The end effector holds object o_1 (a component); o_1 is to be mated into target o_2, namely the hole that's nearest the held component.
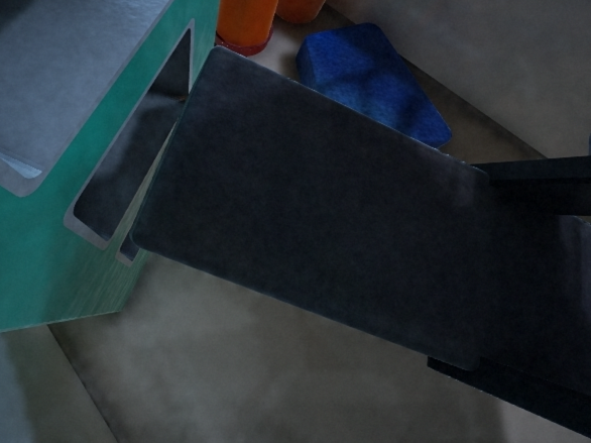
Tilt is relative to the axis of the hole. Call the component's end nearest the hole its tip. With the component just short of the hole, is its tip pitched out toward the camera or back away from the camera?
Out toward the camera
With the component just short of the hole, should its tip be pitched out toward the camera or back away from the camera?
Back away from the camera
